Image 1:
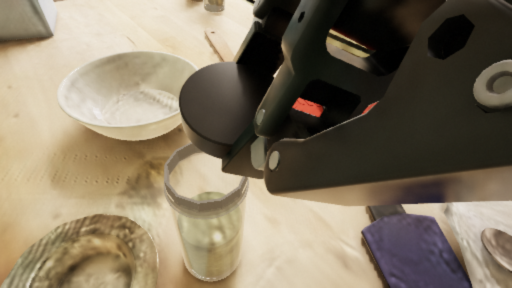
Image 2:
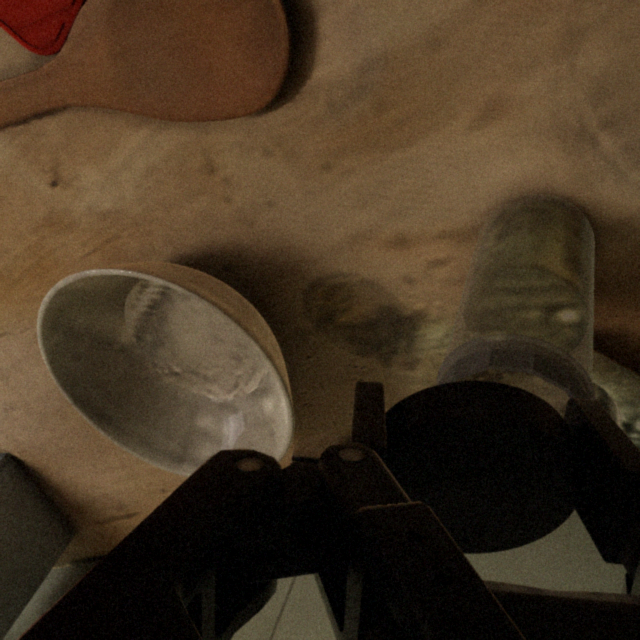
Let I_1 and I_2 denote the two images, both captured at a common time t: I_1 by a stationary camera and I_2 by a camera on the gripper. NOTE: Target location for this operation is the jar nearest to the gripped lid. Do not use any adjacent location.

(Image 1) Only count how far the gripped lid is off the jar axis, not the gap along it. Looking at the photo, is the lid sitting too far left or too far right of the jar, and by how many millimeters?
Too far right, 14.9 mm
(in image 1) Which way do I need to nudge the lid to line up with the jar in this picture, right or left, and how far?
Left, 14.9 mm
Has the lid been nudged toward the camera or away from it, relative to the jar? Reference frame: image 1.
Away from it
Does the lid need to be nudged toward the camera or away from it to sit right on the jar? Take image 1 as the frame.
Toward it
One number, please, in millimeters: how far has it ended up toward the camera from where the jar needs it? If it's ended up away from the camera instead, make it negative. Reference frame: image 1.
-9.6 mm
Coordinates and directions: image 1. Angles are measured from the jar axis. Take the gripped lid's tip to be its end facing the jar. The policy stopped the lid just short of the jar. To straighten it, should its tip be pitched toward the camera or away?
Its tip should be pitched toward the camera.
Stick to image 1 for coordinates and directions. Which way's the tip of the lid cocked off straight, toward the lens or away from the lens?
Away
